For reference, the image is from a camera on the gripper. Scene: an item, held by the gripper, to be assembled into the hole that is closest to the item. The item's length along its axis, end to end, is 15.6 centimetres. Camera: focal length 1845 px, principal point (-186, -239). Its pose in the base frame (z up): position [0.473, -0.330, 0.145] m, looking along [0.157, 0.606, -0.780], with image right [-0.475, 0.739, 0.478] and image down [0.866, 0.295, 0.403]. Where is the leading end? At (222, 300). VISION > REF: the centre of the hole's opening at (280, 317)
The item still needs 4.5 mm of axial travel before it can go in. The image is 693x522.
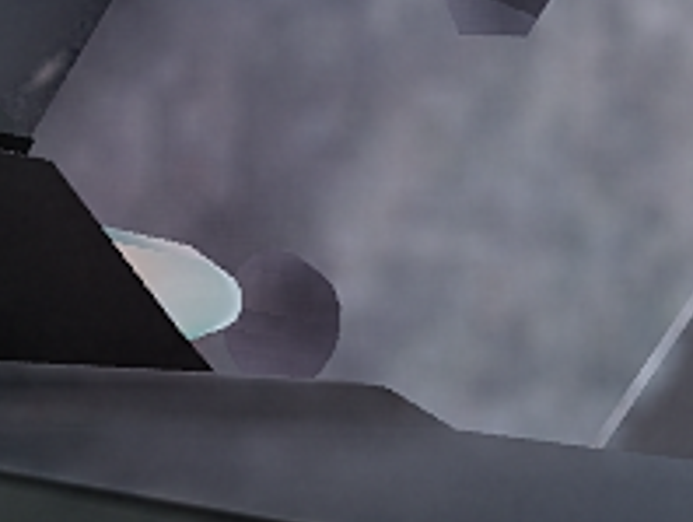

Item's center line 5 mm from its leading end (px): (179, 292)
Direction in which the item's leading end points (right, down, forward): [0.78, 0.29, 0.55]
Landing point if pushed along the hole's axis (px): (255, 307)
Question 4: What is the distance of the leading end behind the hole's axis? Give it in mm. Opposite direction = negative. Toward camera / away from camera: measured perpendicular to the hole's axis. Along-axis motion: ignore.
2.4
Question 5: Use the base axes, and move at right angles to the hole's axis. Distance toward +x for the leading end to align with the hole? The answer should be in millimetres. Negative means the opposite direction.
-0.8
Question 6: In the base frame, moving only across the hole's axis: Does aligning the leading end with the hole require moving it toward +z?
Yes
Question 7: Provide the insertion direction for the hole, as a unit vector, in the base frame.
[0.00, 1.00, 0.00]
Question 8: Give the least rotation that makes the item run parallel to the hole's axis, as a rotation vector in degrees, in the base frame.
[-4, 0, -2]
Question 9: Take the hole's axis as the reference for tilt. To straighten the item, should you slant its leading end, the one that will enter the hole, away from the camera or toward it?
away
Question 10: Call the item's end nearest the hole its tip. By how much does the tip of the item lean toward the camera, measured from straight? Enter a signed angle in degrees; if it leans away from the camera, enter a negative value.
4°
